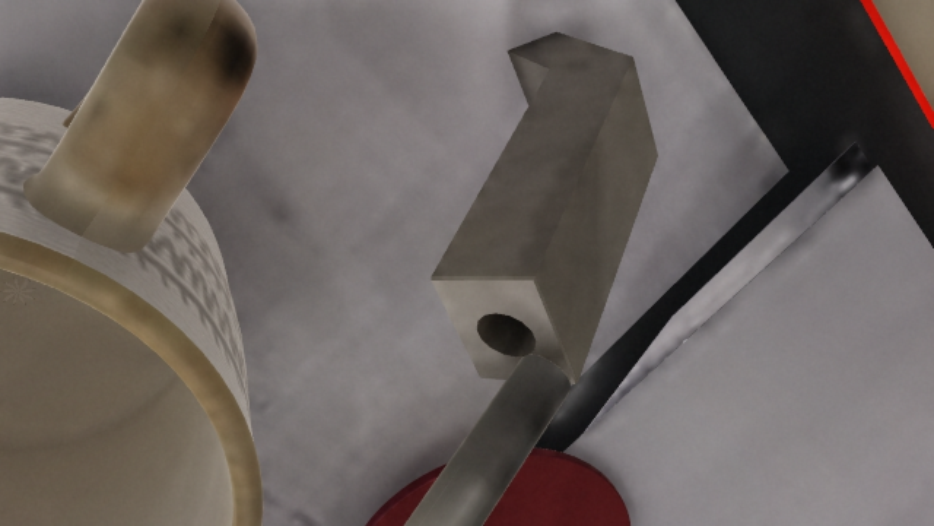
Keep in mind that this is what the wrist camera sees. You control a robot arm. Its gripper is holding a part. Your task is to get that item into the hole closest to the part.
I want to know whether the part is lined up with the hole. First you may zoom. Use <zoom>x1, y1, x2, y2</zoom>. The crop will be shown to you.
<zoom>420, 246, 700, 526</zoom>
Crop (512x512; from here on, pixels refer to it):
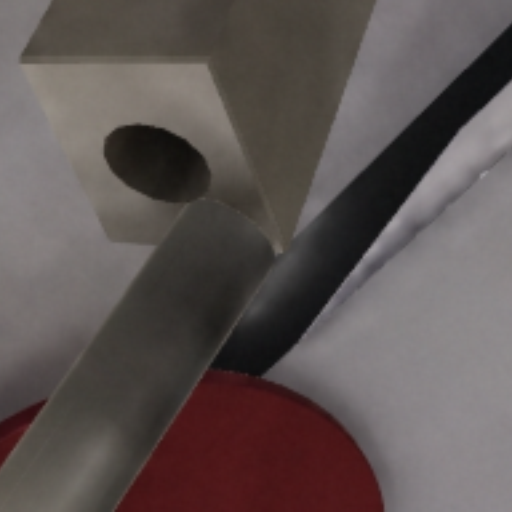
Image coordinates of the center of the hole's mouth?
(156, 164)
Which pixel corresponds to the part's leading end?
(234, 228)
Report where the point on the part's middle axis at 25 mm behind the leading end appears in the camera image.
(68, 473)
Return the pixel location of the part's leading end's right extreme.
(279, 258)
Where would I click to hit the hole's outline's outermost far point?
(144, 196)
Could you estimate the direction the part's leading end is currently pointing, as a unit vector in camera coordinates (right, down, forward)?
[0.56, -0.71, 0.43]
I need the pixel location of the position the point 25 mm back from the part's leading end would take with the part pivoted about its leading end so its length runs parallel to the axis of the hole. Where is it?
(134, 484)
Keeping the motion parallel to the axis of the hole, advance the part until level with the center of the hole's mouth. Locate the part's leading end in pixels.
(242, 206)
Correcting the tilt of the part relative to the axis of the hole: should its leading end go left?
yes
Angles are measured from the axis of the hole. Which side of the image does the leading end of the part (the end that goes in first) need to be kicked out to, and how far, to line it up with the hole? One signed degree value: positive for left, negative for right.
11°
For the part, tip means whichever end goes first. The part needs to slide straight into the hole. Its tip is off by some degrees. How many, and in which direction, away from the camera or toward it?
13 degrees, toward the camera.
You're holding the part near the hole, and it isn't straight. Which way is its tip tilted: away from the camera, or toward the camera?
toward
